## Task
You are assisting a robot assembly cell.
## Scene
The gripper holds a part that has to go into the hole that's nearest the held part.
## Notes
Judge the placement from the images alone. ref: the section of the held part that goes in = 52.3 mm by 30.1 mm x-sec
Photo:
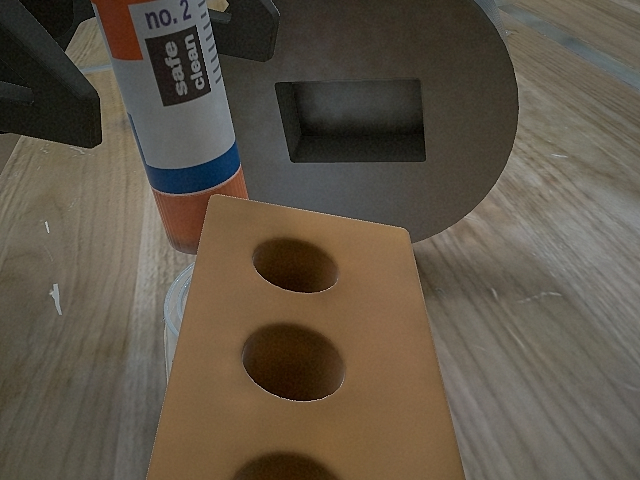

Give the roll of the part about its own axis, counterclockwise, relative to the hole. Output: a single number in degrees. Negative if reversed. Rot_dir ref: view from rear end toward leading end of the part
-19
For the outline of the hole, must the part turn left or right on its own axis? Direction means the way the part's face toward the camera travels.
left
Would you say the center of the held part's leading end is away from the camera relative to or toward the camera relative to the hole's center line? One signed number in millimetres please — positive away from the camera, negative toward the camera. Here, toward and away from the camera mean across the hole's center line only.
-5.0
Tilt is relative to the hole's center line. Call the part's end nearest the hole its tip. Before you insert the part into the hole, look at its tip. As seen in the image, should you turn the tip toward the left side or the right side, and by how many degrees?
The right side, 10 degrees
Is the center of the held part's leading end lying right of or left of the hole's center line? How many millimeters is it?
left, 2.2 mm
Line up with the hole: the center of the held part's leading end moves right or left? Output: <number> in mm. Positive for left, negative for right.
-2.2
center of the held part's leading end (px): [303, 256]
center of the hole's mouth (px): [351, 122]
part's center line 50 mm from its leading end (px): [301, 414]
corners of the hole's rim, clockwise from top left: [274, 82], [425, 77], [425, 162], [286, 162]
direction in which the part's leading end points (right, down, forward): [-0.01, -0.60, 0.80]
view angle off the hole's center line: 26°
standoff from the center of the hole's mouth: 91.9 mm
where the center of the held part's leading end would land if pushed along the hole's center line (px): [349, 109]
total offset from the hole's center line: 5.4 mm
